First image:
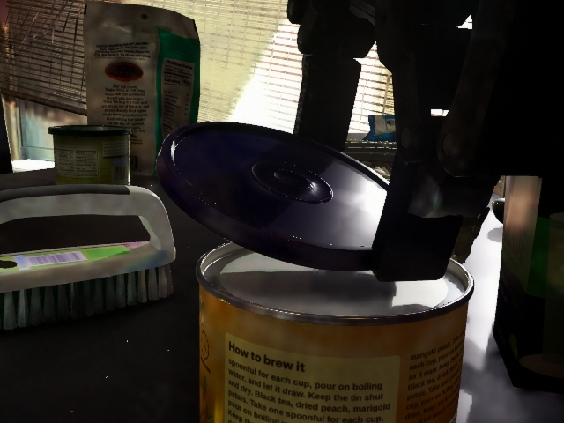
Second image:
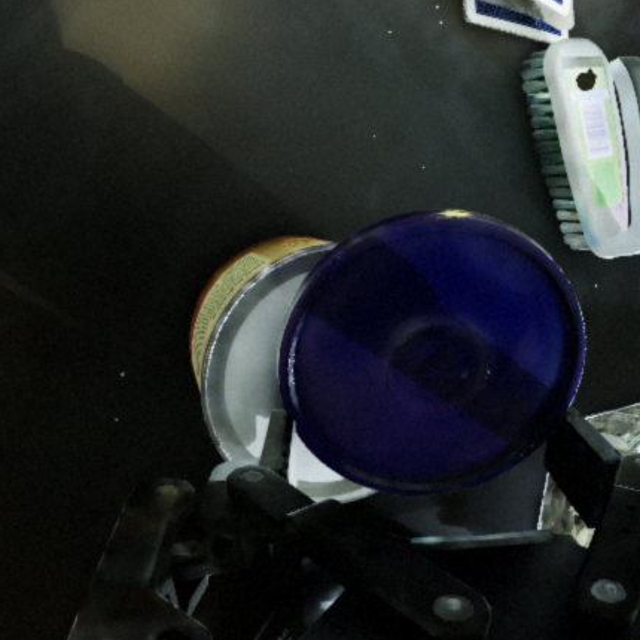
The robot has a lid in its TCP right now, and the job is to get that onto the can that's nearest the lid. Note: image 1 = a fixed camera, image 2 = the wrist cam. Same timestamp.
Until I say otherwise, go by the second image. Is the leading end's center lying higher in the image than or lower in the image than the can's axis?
Higher
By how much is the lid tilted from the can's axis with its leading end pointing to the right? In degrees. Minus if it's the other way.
+18
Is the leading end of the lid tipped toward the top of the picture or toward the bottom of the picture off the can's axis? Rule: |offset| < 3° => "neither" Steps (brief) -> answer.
Leading end at (434, 364)
10 mm back along its center line: (441, 381)
If it were straight, that would be at (453, 374)
The difference has a component of 6.9 px toward the bottom of the picture
At about 3.53 px/mm, that's 6.9 / 3.53 = 2.0 mm
Its tail end leans asin(2.0 / 10) = 12° that way, so its leading end points toward the top of the picture
So: Up
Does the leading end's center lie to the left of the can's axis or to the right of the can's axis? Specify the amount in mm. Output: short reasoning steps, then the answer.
Leading end at (434, 364), can at (342, 384)
Gap along the axis ≈ 19.4 mm
Pushed straight on, it lands at (404, 347)
Its miss has a component of 62.0 px to the right
Scale that way ≈ 2.95 px/mm
Offset = 62.0 / 2.95 = 21.0 mm
So: 21.0 mm right
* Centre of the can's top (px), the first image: (332, 265)
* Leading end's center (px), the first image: (286, 193)
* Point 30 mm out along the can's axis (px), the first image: (337, 171)
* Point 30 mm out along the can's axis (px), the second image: (382, 419)
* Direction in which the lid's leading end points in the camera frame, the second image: [-0.01, -0.48, 0.88]
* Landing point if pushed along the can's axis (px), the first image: (285, 248)
